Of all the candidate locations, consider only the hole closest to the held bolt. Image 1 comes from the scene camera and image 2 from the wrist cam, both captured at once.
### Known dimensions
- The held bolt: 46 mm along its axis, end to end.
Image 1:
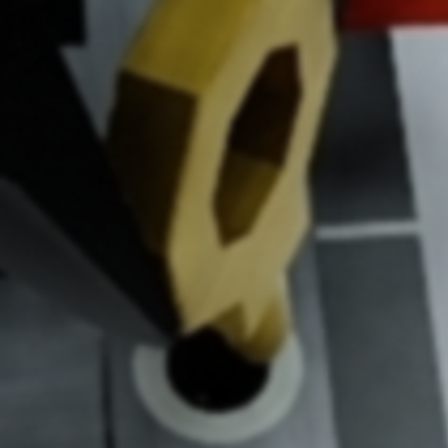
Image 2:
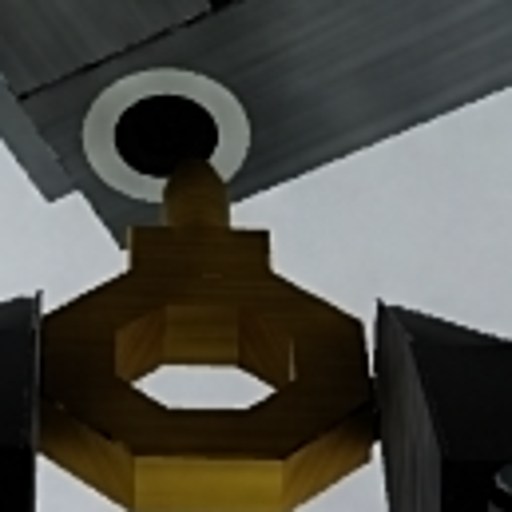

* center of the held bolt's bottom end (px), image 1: [260, 345]
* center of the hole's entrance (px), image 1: [218, 364]
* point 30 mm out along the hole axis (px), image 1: [221, 193]
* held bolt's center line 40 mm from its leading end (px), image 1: [207, 67]
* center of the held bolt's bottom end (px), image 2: [194, 173]
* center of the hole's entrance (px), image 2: [166, 136]
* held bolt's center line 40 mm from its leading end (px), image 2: [206, 444]
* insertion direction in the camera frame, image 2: [0.03, -0.51, 0.86]
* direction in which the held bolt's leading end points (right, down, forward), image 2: [0.04, -0.39, 0.92]
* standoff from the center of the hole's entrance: 2 mm
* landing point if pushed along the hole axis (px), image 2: [194, 162]
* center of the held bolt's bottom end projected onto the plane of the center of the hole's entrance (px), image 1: [260, 353]
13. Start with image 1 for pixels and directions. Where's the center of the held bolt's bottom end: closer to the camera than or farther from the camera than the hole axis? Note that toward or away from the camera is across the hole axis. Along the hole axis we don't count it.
farther
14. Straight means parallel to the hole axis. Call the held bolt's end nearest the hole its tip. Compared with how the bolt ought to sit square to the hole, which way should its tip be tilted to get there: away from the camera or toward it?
Away from the camera
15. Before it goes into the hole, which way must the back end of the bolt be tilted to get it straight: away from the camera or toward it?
The back end must be tilted 2.4° toward the camera.
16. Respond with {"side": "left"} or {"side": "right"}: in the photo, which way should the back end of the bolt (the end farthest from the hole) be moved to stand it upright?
{"side": "right"}
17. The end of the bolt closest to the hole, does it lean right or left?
It leans right.
